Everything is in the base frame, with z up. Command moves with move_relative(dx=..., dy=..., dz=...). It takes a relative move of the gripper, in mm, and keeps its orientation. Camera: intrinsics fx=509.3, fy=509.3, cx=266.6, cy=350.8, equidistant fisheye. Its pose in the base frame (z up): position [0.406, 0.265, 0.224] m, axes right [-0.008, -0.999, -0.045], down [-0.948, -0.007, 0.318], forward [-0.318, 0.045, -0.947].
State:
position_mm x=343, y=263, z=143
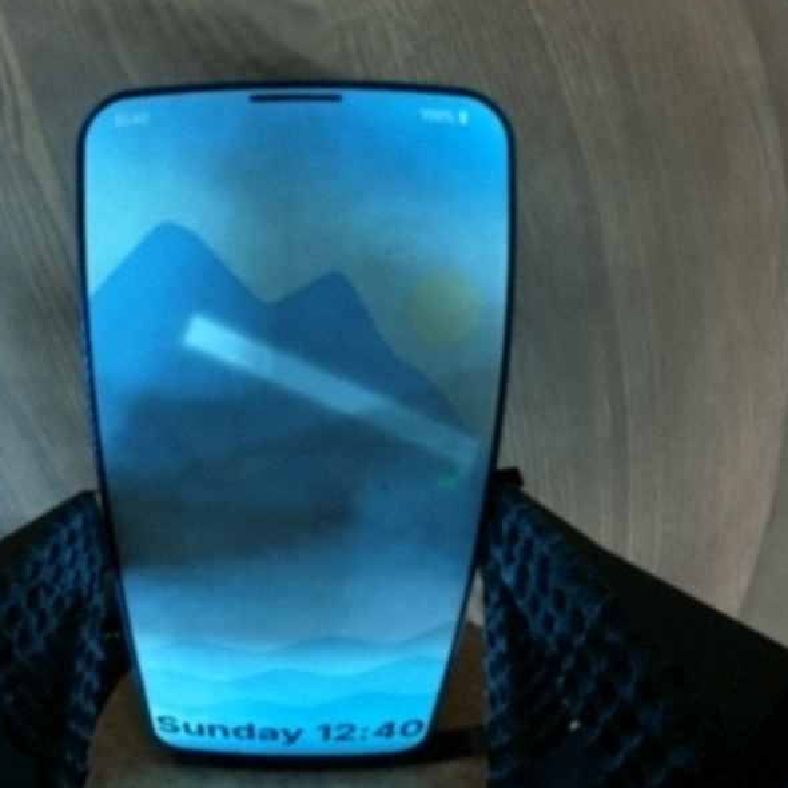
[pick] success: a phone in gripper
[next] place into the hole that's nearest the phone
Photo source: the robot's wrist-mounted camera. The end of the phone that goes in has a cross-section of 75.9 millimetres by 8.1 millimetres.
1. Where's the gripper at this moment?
x=343, y=263, z=143
